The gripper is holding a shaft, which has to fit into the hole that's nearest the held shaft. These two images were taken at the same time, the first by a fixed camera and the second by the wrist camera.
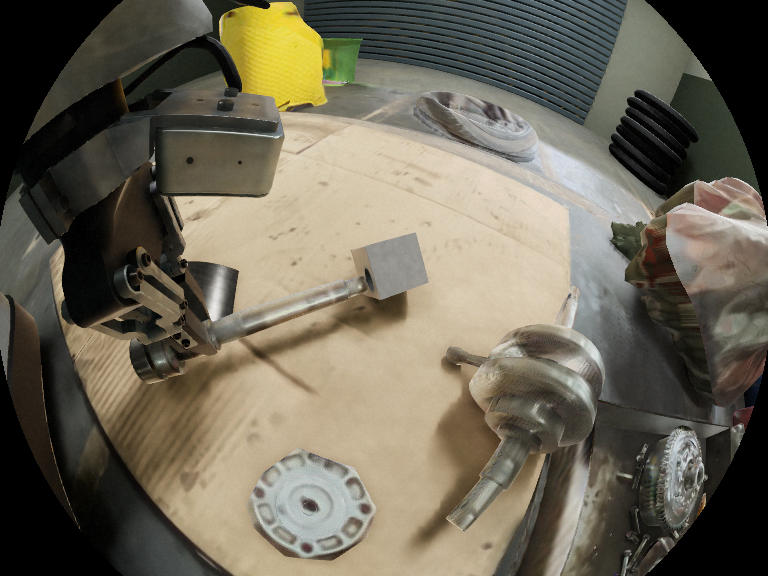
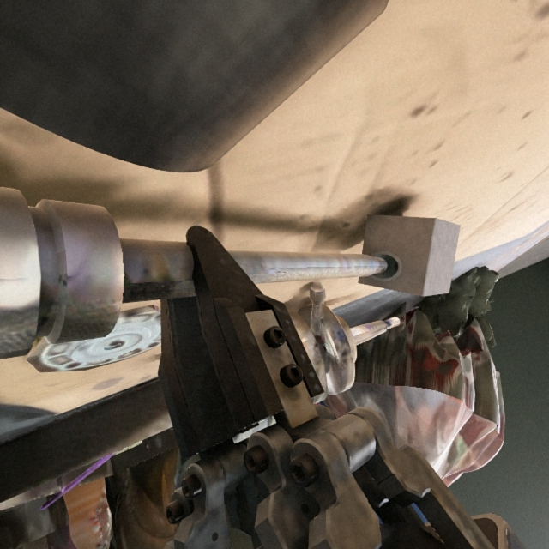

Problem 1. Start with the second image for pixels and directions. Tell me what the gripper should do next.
Move the shaft 0.7 mm down in the image and 1.8 mm towards the camera. Then slide it straight in.
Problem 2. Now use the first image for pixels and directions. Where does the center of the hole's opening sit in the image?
(369, 279)
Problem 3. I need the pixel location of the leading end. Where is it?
(365, 283)
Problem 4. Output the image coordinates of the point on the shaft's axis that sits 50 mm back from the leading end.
(300, 304)
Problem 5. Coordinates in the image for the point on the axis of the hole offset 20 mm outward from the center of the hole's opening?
(344, 288)
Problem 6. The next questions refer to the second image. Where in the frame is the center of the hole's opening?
(382, 266)
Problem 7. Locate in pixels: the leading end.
(377, 265)
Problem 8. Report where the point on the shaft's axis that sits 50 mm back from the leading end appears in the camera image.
(327, 266)
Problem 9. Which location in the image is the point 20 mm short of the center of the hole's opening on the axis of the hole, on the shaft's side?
(365, 266)
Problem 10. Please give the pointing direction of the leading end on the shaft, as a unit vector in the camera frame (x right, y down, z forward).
[0.68, -0.03, 0.74]
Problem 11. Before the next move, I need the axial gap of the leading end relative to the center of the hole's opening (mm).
3.6 mm
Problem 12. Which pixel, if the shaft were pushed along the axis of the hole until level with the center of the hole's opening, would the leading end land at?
(380, 265)
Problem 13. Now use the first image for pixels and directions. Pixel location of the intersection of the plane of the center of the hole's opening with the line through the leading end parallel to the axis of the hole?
(369, 282)
